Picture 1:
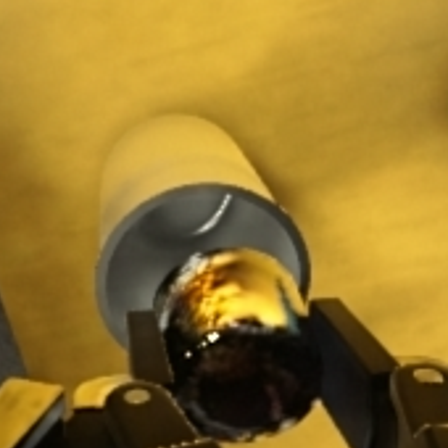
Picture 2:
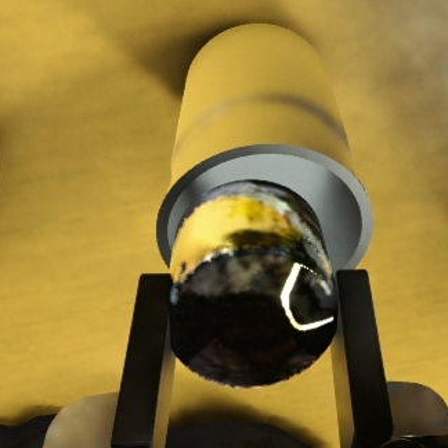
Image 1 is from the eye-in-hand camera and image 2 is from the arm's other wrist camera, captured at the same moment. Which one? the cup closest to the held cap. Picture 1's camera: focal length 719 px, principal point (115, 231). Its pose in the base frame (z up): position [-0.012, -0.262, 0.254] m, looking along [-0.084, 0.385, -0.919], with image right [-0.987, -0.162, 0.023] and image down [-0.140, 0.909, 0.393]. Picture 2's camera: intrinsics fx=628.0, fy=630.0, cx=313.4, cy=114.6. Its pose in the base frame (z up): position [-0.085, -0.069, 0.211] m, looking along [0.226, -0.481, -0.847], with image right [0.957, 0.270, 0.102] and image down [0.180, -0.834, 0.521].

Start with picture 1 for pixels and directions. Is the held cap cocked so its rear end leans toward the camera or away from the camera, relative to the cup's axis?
Away
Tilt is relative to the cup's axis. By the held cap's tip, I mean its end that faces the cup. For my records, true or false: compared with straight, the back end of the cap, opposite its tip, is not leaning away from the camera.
False
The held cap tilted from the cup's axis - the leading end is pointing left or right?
Right
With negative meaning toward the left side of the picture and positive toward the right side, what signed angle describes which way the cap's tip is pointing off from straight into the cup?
+3.5°
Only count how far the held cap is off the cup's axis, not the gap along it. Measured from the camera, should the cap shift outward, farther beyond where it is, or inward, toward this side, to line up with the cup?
Inward
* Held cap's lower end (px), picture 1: (224, 306)
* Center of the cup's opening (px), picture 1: (202, 283)
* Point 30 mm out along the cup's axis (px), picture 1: (219, 343)
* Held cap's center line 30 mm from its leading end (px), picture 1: (242, 388)
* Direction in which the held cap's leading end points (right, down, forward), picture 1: [-0.01, -0.53, 0.85]
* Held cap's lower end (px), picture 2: (249, 243)
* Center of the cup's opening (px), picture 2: (266, 231)
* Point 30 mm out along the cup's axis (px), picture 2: (271, 320)
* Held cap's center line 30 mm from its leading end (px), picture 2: (254, 325)
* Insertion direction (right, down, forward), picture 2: [-0.10, -0.52, 0.85]
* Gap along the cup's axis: 7.7 mm
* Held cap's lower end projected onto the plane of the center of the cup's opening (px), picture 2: (248, 223)
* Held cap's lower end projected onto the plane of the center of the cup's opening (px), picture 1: (219, 291)
